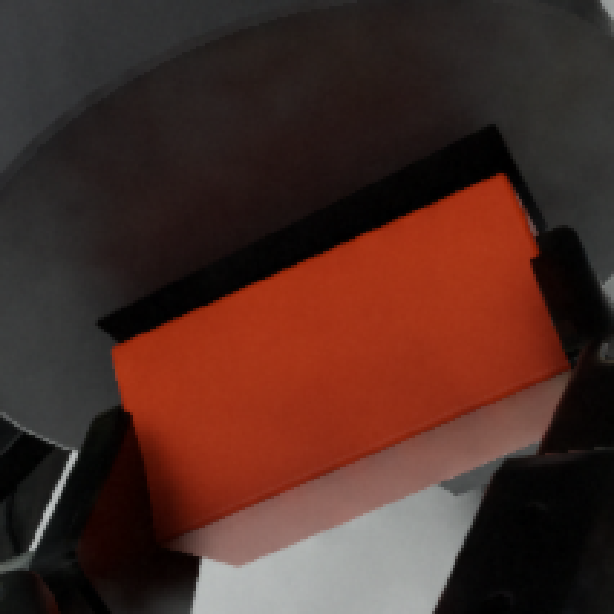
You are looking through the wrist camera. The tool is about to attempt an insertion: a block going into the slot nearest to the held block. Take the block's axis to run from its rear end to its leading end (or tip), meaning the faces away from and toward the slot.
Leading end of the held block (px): (335, 289)
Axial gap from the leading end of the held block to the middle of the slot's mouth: 4 mm
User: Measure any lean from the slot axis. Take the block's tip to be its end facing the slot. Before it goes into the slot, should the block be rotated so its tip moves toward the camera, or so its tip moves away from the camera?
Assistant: It should be rotated so its tip moves away from the camera.
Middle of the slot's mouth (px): (332, 273)
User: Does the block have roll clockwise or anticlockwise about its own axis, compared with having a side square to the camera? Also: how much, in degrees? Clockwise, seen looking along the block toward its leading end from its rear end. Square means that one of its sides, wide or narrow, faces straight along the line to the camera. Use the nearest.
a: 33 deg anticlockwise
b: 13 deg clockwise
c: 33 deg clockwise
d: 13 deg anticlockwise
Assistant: d
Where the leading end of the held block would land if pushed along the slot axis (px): (327, 265)
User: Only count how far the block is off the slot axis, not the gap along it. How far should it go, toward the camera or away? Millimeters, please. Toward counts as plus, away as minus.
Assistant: -2 mm
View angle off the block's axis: 66 deg
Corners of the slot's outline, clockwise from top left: (93, 322), (494, 122), (548, 228), (193, 402)
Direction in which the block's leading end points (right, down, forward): [-0.31, -0.80, 0.52]
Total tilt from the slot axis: 10 deg
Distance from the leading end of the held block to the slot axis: 2 mm
